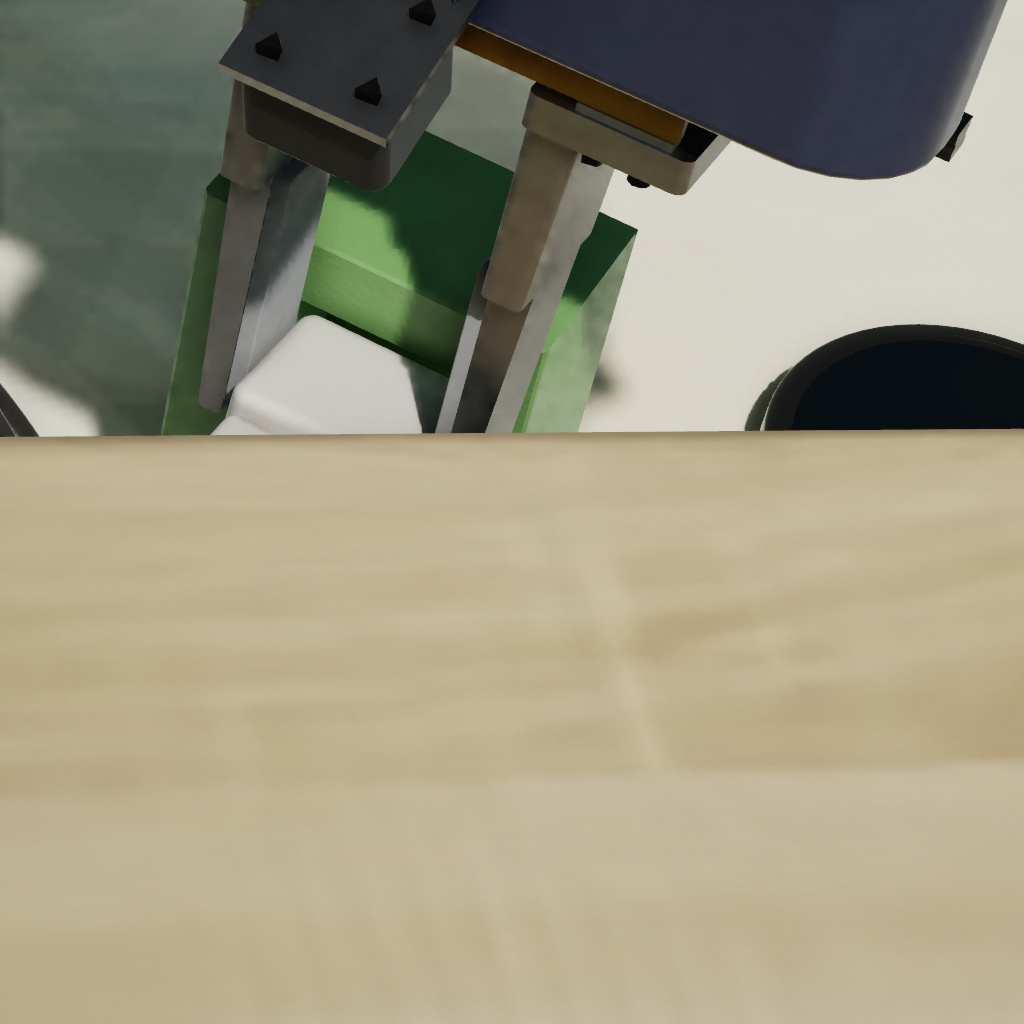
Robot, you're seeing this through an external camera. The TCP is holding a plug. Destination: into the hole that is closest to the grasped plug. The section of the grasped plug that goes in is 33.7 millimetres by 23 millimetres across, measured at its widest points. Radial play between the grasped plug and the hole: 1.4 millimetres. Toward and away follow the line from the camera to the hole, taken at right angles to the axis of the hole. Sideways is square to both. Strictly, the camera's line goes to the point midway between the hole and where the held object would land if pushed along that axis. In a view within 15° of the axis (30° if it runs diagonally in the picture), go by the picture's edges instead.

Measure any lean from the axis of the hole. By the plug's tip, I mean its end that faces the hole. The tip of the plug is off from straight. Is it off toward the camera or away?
away
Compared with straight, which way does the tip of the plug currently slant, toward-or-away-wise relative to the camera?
Away from the camera
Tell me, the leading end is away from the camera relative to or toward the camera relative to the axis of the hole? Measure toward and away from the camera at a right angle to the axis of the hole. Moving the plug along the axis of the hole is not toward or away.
Toward
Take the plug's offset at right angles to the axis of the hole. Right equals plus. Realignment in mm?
-1.2 mm
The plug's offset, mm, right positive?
1.2 mm
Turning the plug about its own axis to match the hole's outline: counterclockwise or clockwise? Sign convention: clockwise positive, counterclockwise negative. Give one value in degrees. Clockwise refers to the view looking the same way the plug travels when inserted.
-1
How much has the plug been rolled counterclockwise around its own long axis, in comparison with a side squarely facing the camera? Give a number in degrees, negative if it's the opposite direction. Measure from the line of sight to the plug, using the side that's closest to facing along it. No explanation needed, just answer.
19
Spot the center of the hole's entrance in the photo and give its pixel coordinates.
[372, 393]
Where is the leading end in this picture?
[378, 398]
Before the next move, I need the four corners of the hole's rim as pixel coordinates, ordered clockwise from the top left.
[292, 295], [479, 384], [451, 490], [269, 402]
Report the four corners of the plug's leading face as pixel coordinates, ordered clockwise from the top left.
[310, 307], [477, 387], [445, 488], [281, 408]
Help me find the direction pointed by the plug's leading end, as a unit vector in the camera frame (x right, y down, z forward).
[0.38, -0.51, 0.77]
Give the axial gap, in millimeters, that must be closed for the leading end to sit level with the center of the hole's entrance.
3.5 mm
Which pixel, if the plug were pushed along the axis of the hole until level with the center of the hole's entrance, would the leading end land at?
[387, 386]
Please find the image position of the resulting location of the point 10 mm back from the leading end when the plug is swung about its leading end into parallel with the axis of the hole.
[352, 431]
